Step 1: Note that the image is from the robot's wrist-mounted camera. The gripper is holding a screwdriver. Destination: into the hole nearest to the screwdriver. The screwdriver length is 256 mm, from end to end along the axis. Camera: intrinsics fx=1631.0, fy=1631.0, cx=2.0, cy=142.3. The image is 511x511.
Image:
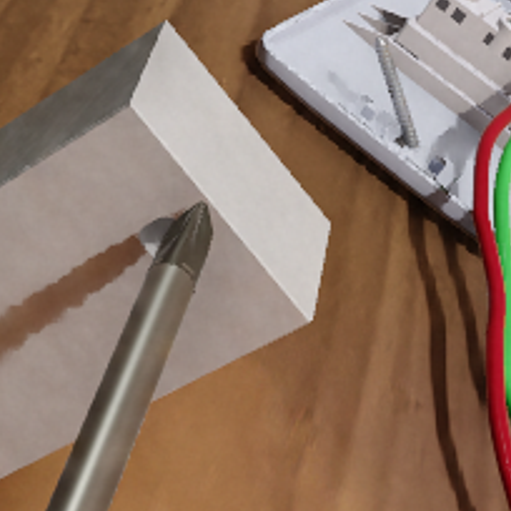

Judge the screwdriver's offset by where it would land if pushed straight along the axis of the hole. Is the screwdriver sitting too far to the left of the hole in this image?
No

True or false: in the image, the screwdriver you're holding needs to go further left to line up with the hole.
True

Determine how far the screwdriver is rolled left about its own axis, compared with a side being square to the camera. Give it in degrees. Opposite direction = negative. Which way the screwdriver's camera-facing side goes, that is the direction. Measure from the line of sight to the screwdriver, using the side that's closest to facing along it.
-32.4
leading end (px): (202, 203)
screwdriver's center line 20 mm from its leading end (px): (158, 311)
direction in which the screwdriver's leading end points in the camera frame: [0.35, -0.59, 0.73]
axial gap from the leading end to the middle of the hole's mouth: 1.0 mm

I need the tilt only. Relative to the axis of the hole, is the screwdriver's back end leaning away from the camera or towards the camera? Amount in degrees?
9.7° away
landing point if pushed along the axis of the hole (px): (204, 199)
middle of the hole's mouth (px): (165, 239)

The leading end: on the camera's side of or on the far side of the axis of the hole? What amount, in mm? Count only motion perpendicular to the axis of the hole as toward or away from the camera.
7.6 mm to the camera's side

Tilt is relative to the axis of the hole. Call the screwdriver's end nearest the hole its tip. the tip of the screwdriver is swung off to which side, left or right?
right
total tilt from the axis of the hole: 10.1°
